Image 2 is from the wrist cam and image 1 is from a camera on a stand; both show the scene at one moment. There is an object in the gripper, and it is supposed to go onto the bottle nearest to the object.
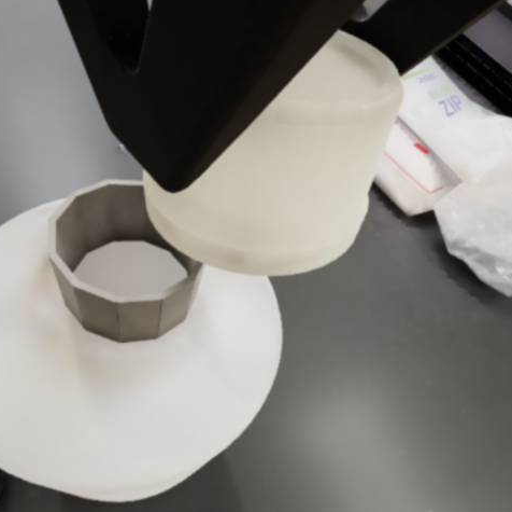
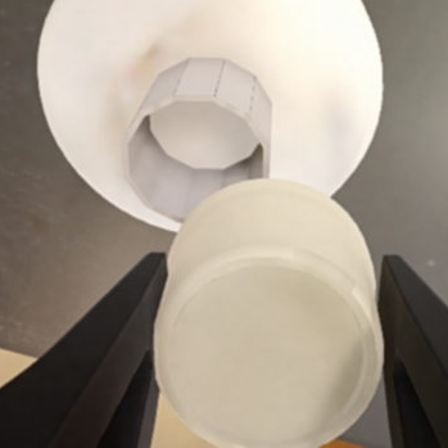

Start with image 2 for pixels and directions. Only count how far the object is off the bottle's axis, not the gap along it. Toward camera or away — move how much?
13 mm toward the camera.
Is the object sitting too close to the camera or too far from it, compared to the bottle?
Too far
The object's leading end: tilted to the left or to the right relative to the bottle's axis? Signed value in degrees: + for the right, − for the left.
+1
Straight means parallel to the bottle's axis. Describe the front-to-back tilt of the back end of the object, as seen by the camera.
Leaning toward the camera
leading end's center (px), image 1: (255, 202)
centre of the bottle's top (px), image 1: (132, 235)
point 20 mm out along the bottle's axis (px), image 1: (132, 160)
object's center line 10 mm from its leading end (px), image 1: (263, 154)
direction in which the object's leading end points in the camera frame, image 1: [-0.14, 0.61, 0.78]
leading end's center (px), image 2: (270, 273)
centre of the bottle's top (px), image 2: (196, 161)
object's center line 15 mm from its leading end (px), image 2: (268, 319)
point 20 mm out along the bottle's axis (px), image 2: (180, 219)
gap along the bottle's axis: 16 mm
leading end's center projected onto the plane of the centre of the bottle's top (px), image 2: (272, 223)
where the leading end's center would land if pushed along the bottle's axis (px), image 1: (236, 251)
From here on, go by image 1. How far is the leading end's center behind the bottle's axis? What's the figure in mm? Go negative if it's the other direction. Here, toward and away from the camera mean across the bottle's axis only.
+2
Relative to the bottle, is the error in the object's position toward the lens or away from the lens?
Away from the lens
